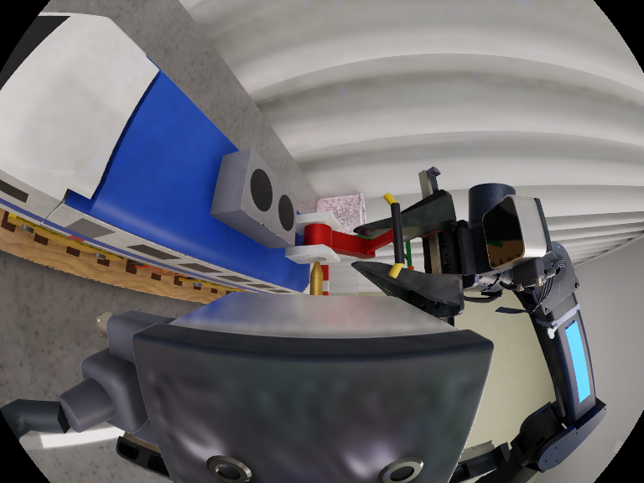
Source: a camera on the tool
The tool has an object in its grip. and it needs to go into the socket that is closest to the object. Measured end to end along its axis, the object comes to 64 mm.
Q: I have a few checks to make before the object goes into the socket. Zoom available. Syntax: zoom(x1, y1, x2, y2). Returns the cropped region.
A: zoom(270, 230, 370, 330)
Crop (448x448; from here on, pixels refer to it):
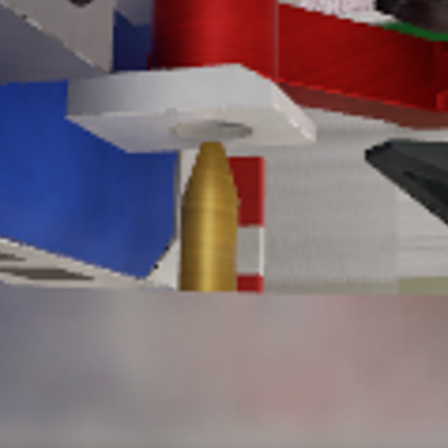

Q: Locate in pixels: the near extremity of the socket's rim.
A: x=213, y=120

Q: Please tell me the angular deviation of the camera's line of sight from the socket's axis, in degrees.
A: 77°

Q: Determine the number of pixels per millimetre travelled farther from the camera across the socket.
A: 1.7

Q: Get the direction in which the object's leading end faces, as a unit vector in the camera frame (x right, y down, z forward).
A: [0.03, -0.96, 0.27]

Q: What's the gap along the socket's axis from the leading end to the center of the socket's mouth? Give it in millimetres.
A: 1.2 mm

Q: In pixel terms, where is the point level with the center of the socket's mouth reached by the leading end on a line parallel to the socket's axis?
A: x=212, y=135

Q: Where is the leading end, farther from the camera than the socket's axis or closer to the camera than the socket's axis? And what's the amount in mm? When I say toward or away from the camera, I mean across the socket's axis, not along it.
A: Unclear from this view: somewhere between 0.0 mm and 10.0 mm farther. I'd look again from closer, or from another side.

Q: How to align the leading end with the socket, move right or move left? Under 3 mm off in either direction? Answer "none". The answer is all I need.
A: none
